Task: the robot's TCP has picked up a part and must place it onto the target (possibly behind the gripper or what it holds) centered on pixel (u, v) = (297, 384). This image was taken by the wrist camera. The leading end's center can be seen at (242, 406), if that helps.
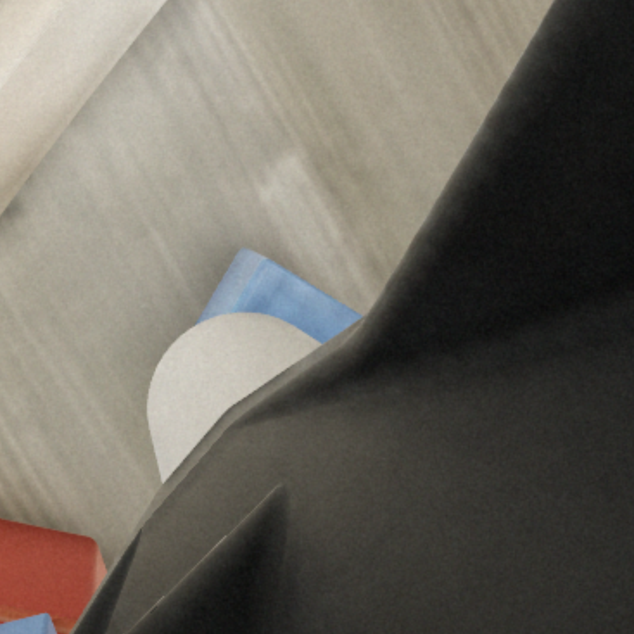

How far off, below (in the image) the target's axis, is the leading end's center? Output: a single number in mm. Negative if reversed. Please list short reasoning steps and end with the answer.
Leading end at (242, 406), target at (297, 384)
Gap along the axis ≈ 2.1 mm
Pushed straight on, it lands at (241, 403)
Its miss has a component of 17.5 px down in the image
Scale that way ≈ 6.29 px/mm
Offset = 17.5 / 6.29 = 2.8 mm
Final answer: 2.8
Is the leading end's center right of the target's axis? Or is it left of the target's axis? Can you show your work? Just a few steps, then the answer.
Leading end at (242, 406), target at (297, 384)
Gap along the axis ≈ 2.1 mm
Pushed straight on, it lands at (241, 403)
Its miss has a component of 56.4 px left
Scale that way ≈ 6.39 px/mm
Offset = 56.4 / 6.39 = 8.8 mm
Final answer: left
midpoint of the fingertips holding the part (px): (340, 534)
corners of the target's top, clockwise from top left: (265, 256), (421, 350), (327, 503), (168, 417)
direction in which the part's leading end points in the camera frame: [-0.17, -0.10, 0.98]
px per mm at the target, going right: 6.3
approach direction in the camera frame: [-0.15, -0.12, 0.98]
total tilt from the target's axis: 2°
